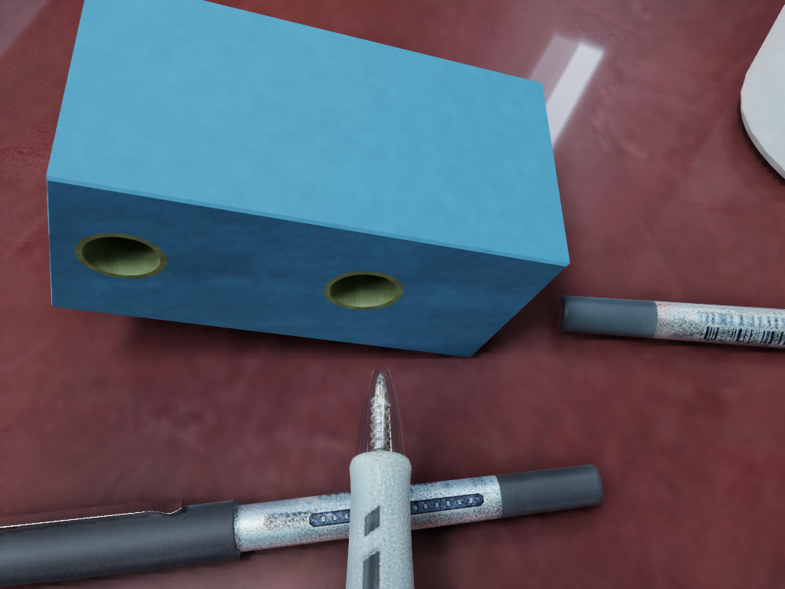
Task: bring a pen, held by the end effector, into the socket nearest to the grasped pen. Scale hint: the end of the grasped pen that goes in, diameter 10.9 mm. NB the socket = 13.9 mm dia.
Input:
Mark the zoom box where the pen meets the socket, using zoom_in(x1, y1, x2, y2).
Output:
zoom_in(240, 180, 630, 570)
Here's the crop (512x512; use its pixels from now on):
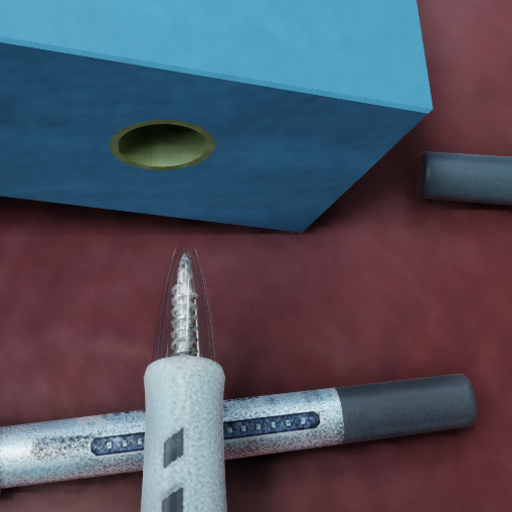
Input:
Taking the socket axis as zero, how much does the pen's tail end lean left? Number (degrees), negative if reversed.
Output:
1
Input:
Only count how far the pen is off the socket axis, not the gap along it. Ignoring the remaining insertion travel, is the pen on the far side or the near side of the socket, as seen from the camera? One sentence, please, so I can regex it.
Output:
It is on the near side.
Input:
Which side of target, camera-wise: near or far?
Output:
Near.
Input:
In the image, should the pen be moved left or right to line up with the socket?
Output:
Left
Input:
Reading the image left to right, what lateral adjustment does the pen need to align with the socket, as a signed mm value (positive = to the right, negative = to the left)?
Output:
-3 mm
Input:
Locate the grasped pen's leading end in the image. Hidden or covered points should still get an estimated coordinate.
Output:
[184, 248]
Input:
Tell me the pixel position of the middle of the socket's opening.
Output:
[162, 146]
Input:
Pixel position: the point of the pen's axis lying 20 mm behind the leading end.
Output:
[184, 387]
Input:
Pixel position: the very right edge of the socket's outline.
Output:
[207, 145]
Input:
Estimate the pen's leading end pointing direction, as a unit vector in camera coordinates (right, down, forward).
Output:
[-0.01, -0.88, 0.48]
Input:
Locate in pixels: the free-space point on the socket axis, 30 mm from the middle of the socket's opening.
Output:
[164, 332]
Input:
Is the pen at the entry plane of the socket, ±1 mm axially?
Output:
no
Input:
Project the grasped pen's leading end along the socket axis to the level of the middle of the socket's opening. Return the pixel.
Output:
[182, 128]
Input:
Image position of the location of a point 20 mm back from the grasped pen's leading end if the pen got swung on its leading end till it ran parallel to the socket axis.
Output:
[187, 387]
